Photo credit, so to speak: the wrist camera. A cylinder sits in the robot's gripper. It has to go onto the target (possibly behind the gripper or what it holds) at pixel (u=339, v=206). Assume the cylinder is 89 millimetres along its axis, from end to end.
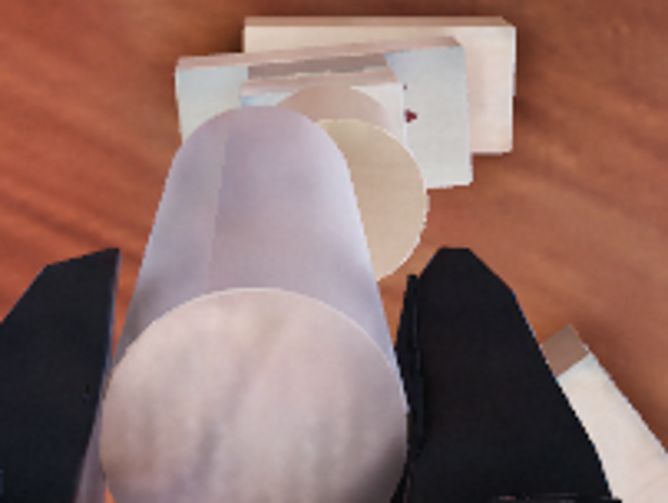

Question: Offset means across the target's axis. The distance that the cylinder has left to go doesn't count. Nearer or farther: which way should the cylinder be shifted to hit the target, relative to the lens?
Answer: Farther

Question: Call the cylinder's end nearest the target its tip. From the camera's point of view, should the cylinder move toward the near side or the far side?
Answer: Toward the far side.

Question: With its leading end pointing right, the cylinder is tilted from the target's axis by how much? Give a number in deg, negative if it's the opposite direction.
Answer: 1

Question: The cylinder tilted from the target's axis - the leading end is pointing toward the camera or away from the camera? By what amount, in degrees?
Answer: 1 degree away
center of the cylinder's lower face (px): (259, 194)
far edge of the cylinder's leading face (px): (273, 281)
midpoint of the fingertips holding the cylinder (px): (257, 306)
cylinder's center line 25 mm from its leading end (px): (258, 240)
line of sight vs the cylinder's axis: 15 degrees
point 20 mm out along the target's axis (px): (348, 243)
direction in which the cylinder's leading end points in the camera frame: [-0.06, -0.19, 0.98]
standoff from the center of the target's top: 3.5 mm
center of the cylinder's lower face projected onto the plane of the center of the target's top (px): (259, 188)
